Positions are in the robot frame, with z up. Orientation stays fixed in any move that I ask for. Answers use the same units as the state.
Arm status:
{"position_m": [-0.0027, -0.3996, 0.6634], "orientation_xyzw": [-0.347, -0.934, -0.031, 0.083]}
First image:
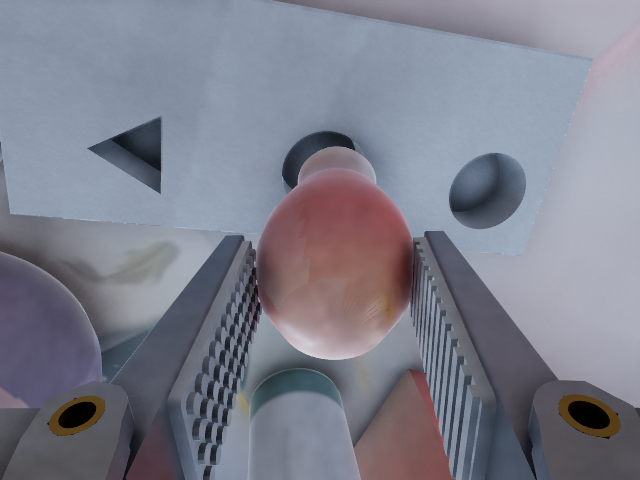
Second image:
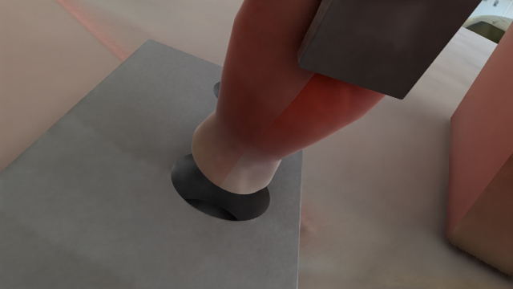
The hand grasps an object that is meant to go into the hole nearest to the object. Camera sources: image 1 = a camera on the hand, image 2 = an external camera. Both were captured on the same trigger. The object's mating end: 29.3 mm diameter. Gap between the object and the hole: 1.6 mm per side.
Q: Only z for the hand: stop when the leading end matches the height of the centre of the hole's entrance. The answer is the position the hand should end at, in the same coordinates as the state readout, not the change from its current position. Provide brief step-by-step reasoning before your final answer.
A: Now at [-0.0027, -0.3996, 0.6634]
Move by [0.0000, 0.0000, -0.0074]
x: -0.0027 + 0.0000 = -0.0027
y: -0.3996 + 0.0000 = -0.3996
z: 0.6634 - 0.0074 = 0.6560
=> [-0.0027, -0.3996, 0.6560]
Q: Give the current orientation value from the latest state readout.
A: [-0.347, -0.934, -0.031, 0.083]
